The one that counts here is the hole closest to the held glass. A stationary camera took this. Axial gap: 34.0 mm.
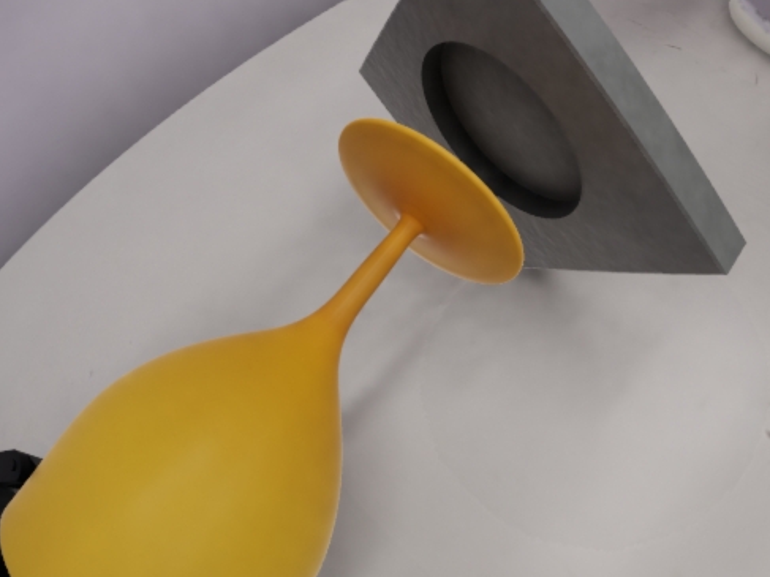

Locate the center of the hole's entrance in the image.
(494, 136)
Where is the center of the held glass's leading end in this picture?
(426, 206)
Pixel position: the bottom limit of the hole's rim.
(563, 217)
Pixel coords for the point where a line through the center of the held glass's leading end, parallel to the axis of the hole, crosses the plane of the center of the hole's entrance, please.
(494, 146)
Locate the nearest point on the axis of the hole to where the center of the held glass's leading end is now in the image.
(423, 197)
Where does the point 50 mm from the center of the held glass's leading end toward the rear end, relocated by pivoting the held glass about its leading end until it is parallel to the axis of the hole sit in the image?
(314, 307)
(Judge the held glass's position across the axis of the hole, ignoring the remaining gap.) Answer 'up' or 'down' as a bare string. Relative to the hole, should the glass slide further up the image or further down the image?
up
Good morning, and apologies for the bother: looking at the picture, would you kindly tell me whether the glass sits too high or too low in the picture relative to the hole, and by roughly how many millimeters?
Too low, by 2.8 mm
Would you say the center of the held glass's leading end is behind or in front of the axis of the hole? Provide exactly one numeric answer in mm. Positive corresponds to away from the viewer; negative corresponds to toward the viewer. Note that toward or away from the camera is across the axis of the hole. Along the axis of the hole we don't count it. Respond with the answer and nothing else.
5.0
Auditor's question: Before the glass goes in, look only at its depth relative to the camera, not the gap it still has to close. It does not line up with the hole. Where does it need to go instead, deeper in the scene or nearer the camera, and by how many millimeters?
Nearer the camera, 5.0 mm
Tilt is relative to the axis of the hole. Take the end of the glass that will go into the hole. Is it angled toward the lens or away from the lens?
Away from the lens
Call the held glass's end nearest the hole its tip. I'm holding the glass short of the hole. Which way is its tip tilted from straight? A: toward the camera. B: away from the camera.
B
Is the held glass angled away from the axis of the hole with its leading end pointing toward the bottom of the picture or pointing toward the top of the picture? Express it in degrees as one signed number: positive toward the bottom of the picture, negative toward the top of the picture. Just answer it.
-7.6
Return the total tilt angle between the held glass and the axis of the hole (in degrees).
12.1°
